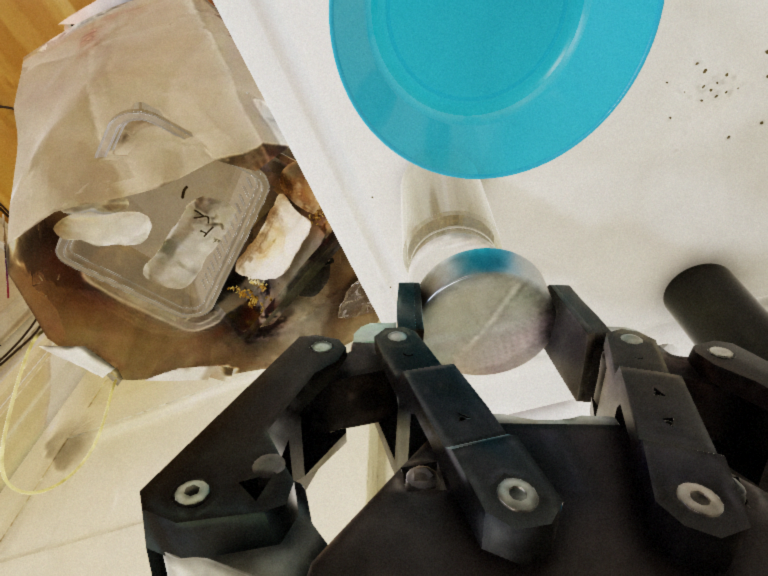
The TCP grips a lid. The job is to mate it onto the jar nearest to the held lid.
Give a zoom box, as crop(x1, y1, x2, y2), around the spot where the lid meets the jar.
crop(330, 110, 610, 390)
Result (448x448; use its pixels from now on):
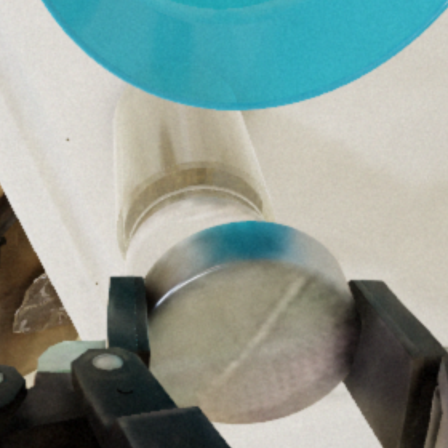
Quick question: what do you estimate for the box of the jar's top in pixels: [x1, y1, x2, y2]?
[126, 208, 281, 333]
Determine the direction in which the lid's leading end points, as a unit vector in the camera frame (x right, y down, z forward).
[0.02, -0.61, 0.79]
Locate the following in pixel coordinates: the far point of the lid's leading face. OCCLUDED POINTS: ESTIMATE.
x=253, y=379
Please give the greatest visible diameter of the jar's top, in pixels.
156
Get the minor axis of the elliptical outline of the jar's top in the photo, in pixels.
124
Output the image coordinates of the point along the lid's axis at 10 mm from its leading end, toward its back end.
x=246, y=337
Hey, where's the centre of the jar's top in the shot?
x=203, y=274
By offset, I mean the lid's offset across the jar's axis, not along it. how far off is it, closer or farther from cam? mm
closer, 9 mm
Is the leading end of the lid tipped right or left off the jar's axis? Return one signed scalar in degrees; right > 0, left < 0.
1
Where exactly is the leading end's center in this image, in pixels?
x=239, y=306
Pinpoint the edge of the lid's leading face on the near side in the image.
x=223, y=221
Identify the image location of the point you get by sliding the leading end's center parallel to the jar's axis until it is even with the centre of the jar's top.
x=224, y=239
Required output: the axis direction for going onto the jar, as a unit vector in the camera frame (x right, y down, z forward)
[0.01, -0.59, 0.80]
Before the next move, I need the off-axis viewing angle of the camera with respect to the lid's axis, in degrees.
40
